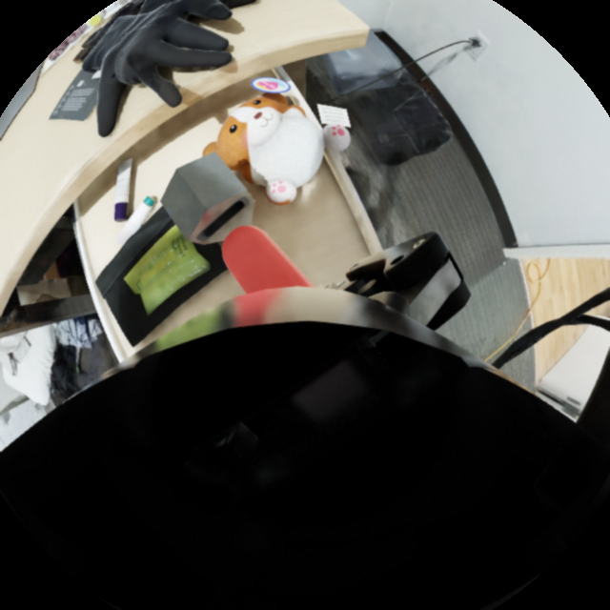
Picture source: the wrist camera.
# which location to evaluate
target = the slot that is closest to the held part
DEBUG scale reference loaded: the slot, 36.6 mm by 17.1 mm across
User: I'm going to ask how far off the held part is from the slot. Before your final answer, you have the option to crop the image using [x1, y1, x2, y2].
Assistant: [180, 170, 330, 320]
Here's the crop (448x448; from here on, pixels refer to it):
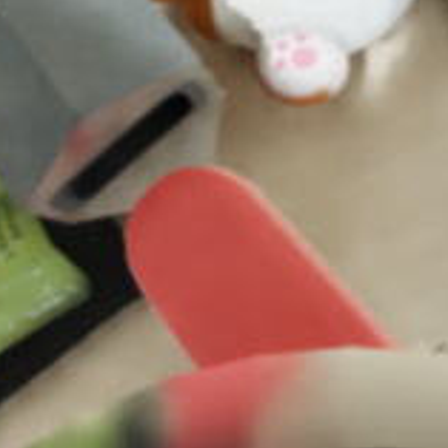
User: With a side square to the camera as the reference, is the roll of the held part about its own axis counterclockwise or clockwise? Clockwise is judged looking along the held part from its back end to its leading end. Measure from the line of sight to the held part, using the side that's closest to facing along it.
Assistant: counterclockwise
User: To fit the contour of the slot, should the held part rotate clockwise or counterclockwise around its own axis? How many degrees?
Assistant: clockwise, 15°
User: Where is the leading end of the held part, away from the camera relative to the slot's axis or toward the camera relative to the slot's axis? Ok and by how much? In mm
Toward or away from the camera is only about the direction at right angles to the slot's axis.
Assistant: away, 2.5 mm
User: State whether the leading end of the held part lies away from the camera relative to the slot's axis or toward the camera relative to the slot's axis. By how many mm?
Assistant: away, 2.5 mm
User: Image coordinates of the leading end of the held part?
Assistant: (157, 188)
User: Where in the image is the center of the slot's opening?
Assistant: (128, 148)
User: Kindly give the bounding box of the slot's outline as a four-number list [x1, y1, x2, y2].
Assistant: [63, 92, 192, 200]
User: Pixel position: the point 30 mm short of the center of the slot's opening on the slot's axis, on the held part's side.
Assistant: (203, 243)
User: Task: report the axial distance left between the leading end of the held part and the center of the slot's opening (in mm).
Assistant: 11.9 mm
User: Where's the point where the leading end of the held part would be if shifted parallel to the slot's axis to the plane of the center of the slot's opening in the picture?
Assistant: (129, 152)
